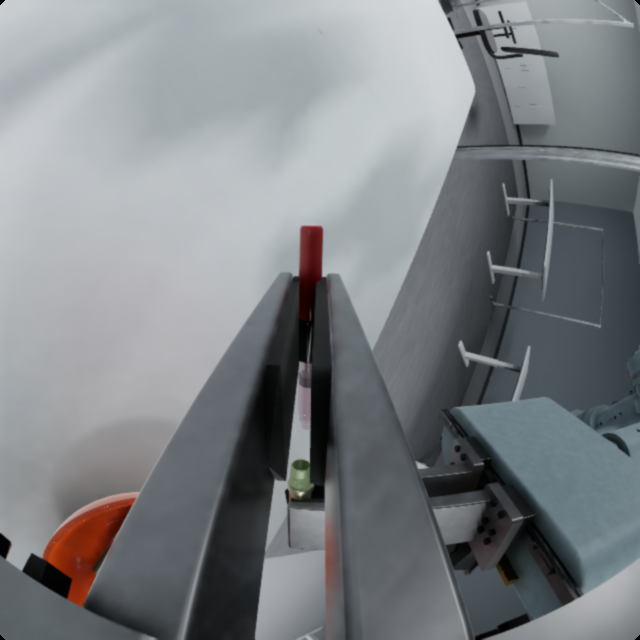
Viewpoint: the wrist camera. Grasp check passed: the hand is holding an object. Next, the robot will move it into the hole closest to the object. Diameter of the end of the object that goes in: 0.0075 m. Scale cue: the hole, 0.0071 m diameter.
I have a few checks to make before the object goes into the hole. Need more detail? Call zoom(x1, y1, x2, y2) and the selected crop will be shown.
zoom(230, 320, 420, 510)
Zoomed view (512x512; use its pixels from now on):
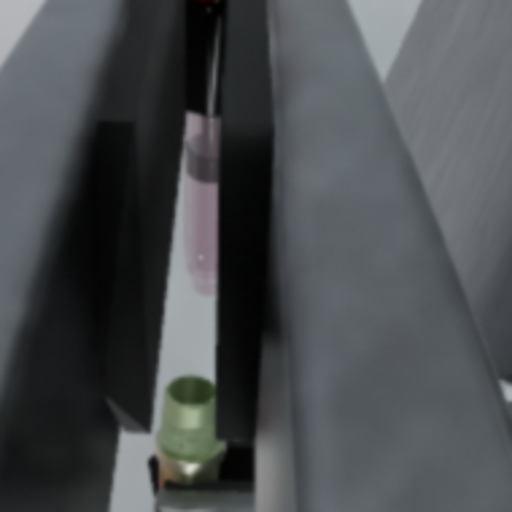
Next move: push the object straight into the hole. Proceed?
No. Tilt the object's tail end 11 degrees away from the camera, pivoting on its leading end. Move the object 2 mm left and 1 mm away from the camera. Then slide it straight in.
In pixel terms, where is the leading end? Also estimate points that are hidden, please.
(210, 282)
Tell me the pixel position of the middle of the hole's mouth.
(191, 390)
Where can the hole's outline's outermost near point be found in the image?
(190, 405)
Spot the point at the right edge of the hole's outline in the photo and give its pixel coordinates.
(215, 391)
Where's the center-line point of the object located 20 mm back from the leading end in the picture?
(211, 166)
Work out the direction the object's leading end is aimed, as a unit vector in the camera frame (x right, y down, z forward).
[-0.03, 0.92, 0.40]
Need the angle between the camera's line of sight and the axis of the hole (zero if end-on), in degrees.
51
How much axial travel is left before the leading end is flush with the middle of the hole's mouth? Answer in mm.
21 mm
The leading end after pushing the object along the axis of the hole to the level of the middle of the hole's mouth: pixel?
(205, 396)
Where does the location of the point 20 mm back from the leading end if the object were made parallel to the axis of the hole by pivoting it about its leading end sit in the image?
(216, 151)
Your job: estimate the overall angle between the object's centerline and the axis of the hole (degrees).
12
